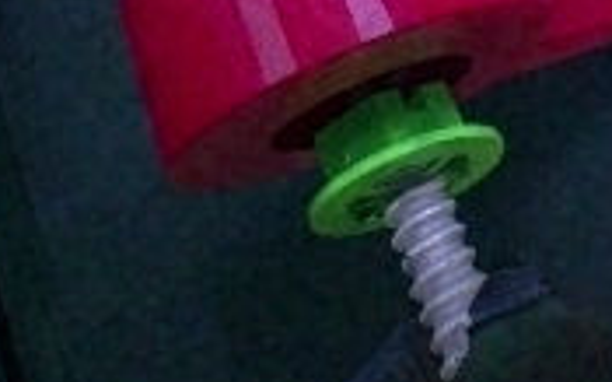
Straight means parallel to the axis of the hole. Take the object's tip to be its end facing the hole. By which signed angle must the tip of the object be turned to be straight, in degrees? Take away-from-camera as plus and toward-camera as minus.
-10°
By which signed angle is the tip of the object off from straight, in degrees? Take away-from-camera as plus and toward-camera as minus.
+10°
